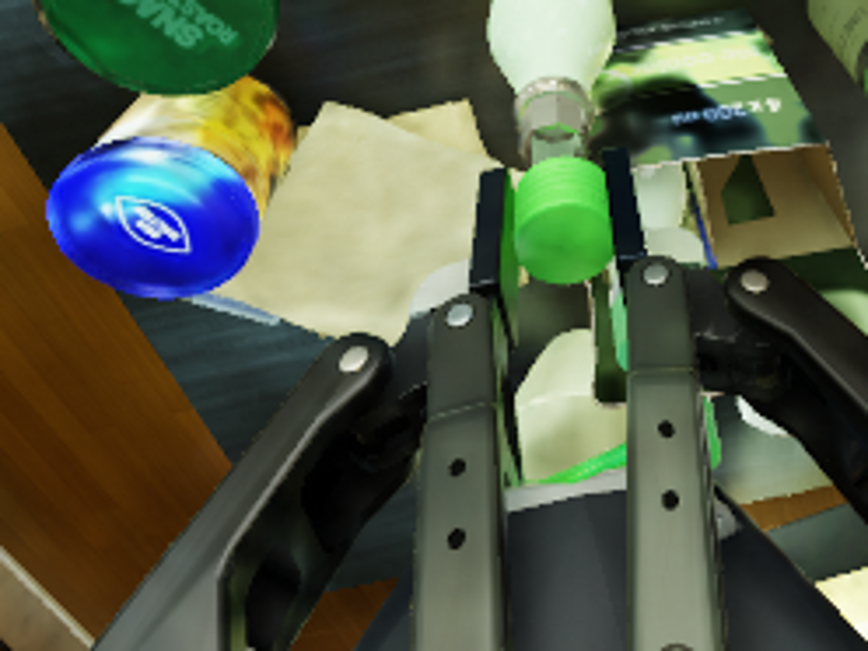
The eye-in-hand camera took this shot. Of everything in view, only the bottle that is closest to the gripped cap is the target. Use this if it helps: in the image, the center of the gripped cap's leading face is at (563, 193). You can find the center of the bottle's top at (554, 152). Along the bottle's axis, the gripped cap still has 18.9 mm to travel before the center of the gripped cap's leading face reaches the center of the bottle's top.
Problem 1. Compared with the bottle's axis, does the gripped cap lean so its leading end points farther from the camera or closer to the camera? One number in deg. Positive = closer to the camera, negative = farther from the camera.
-1
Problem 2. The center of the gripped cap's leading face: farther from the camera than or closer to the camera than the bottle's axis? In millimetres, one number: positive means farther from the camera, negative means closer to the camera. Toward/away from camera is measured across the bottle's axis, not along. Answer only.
-2.2
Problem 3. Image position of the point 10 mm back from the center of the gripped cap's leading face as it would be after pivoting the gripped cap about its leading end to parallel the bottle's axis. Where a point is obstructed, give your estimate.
(565, 222)
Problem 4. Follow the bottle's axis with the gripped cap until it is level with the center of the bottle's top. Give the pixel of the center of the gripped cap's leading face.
(562, 145)
